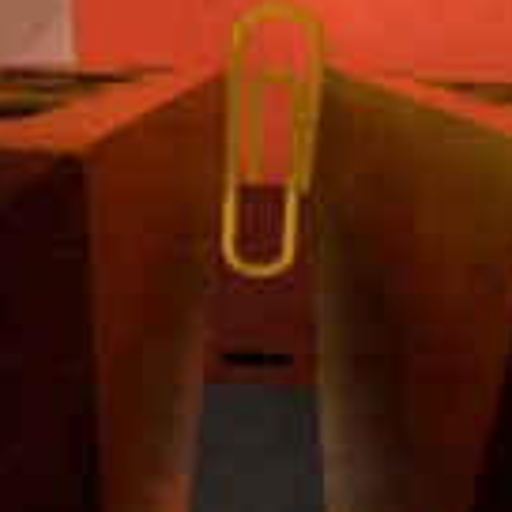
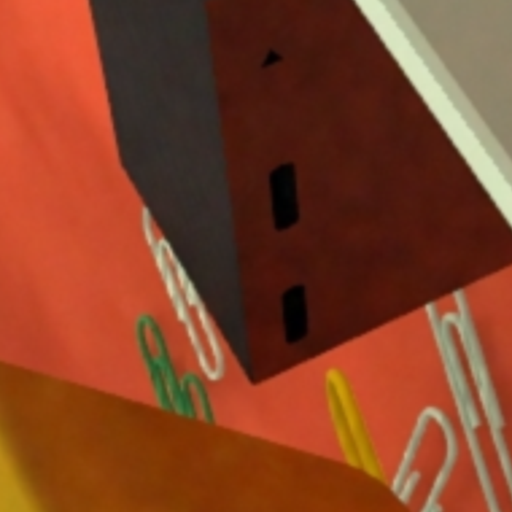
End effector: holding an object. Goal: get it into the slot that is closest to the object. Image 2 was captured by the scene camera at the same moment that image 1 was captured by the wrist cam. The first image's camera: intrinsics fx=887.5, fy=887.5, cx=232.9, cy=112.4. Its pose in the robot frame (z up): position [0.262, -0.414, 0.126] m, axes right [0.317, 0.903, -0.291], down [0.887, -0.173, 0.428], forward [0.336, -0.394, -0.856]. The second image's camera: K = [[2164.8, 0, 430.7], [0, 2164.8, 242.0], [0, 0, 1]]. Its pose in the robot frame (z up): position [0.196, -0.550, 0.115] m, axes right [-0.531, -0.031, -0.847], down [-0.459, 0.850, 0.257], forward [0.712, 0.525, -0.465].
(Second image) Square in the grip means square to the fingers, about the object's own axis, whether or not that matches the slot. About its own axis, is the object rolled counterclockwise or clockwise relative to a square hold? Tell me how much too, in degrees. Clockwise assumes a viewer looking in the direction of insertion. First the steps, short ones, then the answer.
Across its leading end, its midline runs from (323, 377) to (337, 373)
Square in the fingers, that would run from (323, 377) to (337, 372)
So it's rolled about 2° clockwise
So: 2° clockwise
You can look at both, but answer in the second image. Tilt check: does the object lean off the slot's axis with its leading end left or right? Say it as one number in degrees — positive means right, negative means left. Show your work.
Leading end at (330, 375)
10 mm back along its center line: (372, 486)
If it were straight, that would be at (393, 476)
The difference has a component of 23.2 px left
At about 13.59 px/mm, that's 23.2 / 13.59 = 1.7 mm
Its back end leans asin(1.7 / 10) = 10° that way, so its leading end points right
So: +10
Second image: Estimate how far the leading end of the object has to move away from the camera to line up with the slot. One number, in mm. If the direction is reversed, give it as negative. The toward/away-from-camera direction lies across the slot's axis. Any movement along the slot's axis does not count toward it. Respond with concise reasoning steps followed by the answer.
The second image: leading end at (330, 375), slot at (284, 197)
The first image: leading end at (257, 274), slot at (255, 359)
Let g be the gap along the axis, d the offset away from the second image's camera, and s the offset to the right in the second image
s ≈ -4.3 mm
In the second image it looks 13.3 mm out along the axis: 0.84 g + 0.54 d + 0.01 s = 13.3
In the first image it looks 0.0 mm across the axis (right is positive): 0.97 d - 0.24 s = 0.0
Solving: g = 16.6 mm, d = -1.1 mm
So: +1.1
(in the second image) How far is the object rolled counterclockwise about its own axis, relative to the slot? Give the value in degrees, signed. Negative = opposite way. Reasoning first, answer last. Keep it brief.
Across its leading end, its midline runs from (323, 377) to (337, 373)
Matched to the slot, that would run from (323, 377) to (337, 372)
So it's rolled about 1° clockwise
So: -1
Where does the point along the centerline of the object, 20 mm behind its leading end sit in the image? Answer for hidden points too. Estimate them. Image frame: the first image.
(264, 134)
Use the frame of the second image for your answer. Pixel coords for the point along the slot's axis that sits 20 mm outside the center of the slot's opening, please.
(404, 384)
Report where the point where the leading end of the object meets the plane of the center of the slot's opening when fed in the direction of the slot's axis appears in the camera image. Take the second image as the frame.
(234, 219)
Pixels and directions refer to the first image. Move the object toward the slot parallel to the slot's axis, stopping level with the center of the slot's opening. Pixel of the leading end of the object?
(254, 384)
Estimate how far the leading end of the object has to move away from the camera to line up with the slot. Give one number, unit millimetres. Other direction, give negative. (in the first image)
+4.5
